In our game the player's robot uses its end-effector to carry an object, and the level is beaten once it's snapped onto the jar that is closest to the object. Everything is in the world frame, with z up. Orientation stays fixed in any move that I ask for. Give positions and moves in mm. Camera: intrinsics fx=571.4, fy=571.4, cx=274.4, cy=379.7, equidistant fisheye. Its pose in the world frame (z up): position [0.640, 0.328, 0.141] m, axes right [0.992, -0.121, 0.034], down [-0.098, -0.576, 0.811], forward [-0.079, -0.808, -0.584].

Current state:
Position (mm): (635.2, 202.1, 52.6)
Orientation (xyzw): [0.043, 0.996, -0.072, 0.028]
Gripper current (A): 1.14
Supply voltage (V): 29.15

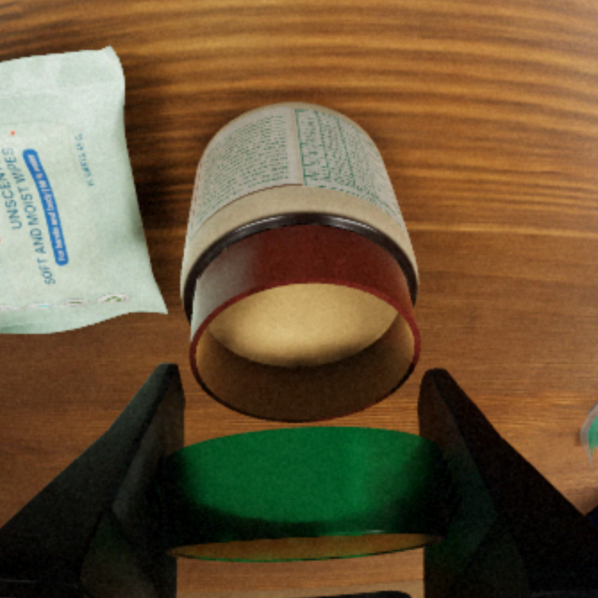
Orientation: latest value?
[0.043, 0.996, -0.072, 0.028]
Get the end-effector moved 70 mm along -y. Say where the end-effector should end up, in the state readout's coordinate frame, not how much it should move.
(635.2, 132.1, 52.6)
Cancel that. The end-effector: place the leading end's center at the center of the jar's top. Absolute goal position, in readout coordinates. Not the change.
(638.3, 210.5, 27.3)
